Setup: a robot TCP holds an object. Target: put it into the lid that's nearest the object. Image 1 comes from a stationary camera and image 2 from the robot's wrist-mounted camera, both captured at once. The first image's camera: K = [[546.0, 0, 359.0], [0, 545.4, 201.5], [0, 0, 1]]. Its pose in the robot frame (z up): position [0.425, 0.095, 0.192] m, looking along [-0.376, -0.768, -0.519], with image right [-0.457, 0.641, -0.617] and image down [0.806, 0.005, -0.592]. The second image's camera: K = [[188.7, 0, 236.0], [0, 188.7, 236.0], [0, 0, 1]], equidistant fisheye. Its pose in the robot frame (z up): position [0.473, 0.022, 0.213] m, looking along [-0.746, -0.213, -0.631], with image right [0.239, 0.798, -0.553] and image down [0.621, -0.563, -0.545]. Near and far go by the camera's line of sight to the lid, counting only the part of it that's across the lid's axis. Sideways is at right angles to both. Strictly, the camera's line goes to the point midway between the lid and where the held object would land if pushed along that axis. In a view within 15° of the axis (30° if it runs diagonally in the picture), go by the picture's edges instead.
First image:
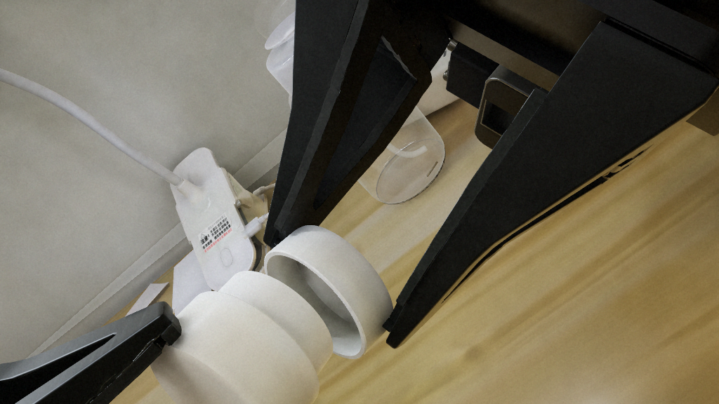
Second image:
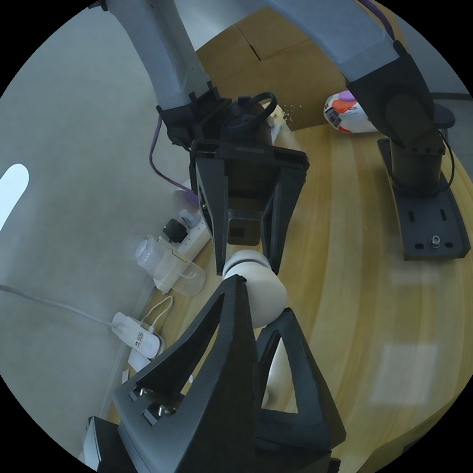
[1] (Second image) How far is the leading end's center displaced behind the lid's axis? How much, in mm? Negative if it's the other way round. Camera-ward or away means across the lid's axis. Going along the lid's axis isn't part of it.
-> -4

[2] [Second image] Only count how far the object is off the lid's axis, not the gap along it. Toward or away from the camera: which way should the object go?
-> Away from the camera

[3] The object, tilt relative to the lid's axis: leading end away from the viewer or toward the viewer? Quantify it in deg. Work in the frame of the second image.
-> 3.2° away

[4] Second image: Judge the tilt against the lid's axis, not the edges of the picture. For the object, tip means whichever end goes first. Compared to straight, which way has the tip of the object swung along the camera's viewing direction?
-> Away from the camera

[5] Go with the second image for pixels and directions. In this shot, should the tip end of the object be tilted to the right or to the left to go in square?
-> It should be tilted to the right.

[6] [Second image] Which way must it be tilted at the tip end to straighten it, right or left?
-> right

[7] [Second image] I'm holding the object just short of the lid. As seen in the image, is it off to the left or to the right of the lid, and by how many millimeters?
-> To the left, 1 mm
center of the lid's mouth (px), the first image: [312, 306]
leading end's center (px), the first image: [279, 319]
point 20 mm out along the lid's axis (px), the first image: [249, 365]
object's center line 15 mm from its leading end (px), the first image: [237, 369]
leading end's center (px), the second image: [246, 282]
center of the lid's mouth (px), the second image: [247, 279]
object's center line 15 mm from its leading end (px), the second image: [253, 297]
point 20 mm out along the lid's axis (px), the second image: [250, 299]
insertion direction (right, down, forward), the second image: [-0.03, -0.39, 0.92]
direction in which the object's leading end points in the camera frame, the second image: [-0.20, -0.31, 0.93]
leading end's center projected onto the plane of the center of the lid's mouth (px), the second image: [245, 274]
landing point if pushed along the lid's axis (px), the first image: [306, 294]

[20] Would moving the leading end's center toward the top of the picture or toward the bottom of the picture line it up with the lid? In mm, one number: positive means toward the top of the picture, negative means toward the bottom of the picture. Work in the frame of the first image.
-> -3

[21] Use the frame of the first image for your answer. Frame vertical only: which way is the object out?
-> Toward the top
